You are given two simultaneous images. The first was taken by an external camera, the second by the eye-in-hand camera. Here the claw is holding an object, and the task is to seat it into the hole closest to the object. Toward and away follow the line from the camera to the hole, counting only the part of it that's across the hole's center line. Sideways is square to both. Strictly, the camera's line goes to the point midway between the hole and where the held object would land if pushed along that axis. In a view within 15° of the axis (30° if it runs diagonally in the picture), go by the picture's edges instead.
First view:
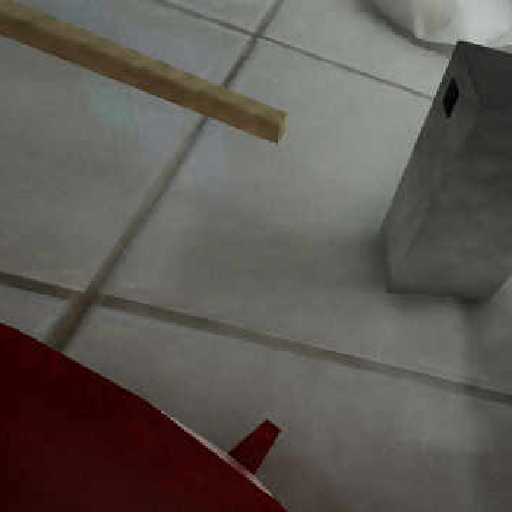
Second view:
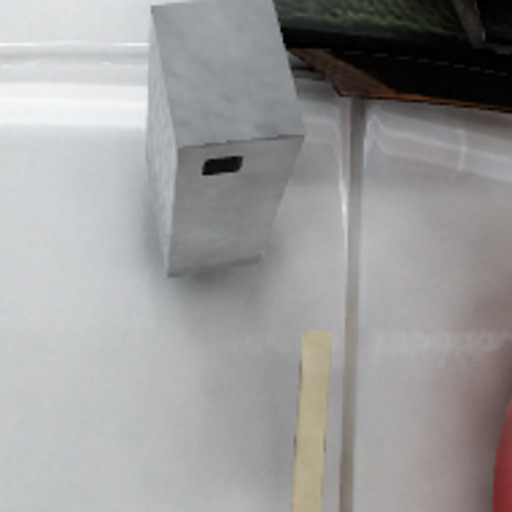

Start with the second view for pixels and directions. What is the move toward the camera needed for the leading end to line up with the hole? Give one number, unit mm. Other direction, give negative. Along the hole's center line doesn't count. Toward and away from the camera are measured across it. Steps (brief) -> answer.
The second view: leading end at (317, 334), hole at (222, 165)
The first view: leading end at (282, 128), hole at (450, 97)
Let g be the gap along the axis, d the offset away from the second view's camera, and s the offset to the right in the second view
s ≈ 8.6 mm
In the second view it looks 28.4 mm out along the axis: 0.88 g + 0.47 d - 0.02 s = 28.4
In the first view it looks 9.4 mm across the axis (down is positive): 0.95 d + 0.31 s = 9.4
Solving: g = 28.7 mm, d = 7.1 mm
Answer: 7.1

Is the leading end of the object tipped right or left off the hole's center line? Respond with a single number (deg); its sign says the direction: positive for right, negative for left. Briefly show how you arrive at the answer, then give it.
Leading end at (317, 334)
20 mm back along its center line: (308, 460)
If it were straight, that would be at (344, 460)
The difference has a component of 34.9 px left
At about 6.74 px/mm, that's 34.9 / 6.74 = 5.2 mm
Its back end leans asin(5.2 / 20) = 15° that way, so its leading end points right
Answer: 15

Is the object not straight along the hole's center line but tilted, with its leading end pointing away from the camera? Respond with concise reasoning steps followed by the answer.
If it were straight, the object would be seen about 75° from end-on
It's seen about 69° from end-on
Its back end leans 75 - 69 = 6° toward the camera, so its leading end points away from the camera
Answer: yes

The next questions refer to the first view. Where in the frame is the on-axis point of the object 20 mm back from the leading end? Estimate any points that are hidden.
(150, 75)

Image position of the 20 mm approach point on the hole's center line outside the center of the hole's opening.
(339, 73)

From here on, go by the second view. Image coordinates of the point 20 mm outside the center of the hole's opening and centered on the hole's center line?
(246, 281)

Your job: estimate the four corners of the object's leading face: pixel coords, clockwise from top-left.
(302, 329), (332, 331), (331, 340), (302, 338)

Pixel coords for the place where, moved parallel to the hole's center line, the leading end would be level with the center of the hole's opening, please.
(281, 173)

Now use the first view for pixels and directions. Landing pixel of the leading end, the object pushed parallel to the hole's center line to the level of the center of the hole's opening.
(449, 157)
